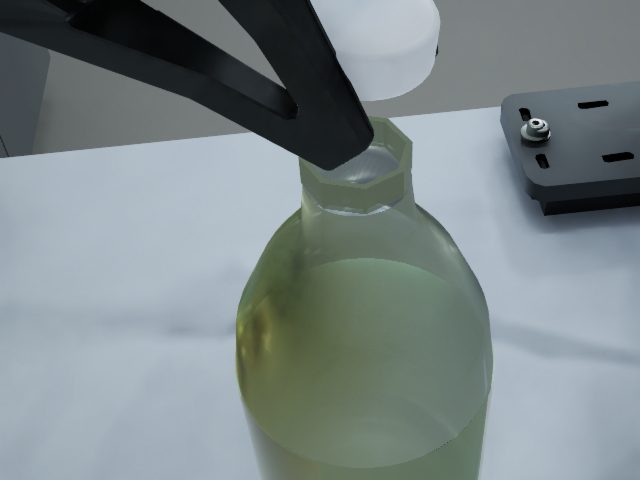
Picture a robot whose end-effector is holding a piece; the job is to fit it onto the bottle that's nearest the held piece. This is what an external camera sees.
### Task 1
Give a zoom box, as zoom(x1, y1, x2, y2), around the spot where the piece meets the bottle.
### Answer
zoom(160, 0, 490, 330)
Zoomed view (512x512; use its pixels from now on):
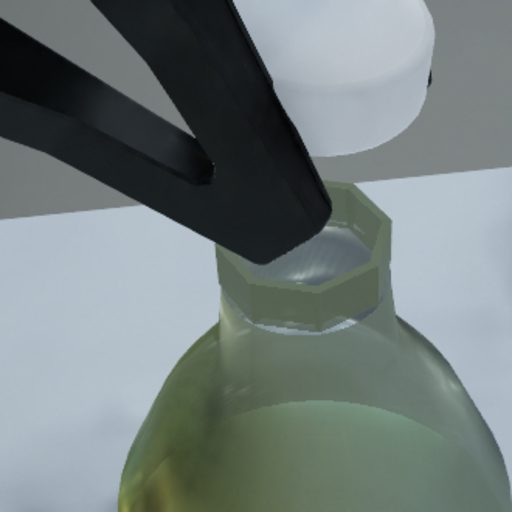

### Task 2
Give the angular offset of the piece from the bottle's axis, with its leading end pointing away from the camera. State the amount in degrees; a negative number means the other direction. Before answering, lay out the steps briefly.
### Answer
If it were straight, the piece would be seen about 54° from end-on
It's seen about 52° from end-on
Its top leans 54 - 52 = 2° toward the camera, so its leading end points away from the camera
=> +2

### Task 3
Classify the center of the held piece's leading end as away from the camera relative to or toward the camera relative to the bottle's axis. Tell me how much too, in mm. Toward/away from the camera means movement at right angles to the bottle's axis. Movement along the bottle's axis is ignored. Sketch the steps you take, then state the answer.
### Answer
Leading end at [312, 86], bottle at [303, 232]
Gap along the axis ≈ 20.2 mm
Pushed straight on, it lands at [316, 198]
Its miss has a component of 32.7 px away from the camera
Scale that way ≈ 4.45 px/mm
Offset = 32.7 / 4.45 = 7.3 mm
=> 7.3 mm away

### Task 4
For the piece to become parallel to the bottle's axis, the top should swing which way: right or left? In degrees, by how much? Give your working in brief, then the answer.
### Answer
Leading end at [312, 86]
10 mm back along its center line: [317, 26]
If it were straight, that would be at [310, 24]
The difference has a component of 7.2 px right
At about 7.49 px/mm, that's 7.2 / 7.49 = 1.0 mm
Its top leans asin(1.0 / 10) = 6° that way, so its leading end points left
=> 6° left
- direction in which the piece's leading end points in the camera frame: [-0.03, 0.65, 0.76]
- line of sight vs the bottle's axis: 49°
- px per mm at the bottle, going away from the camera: 4.6
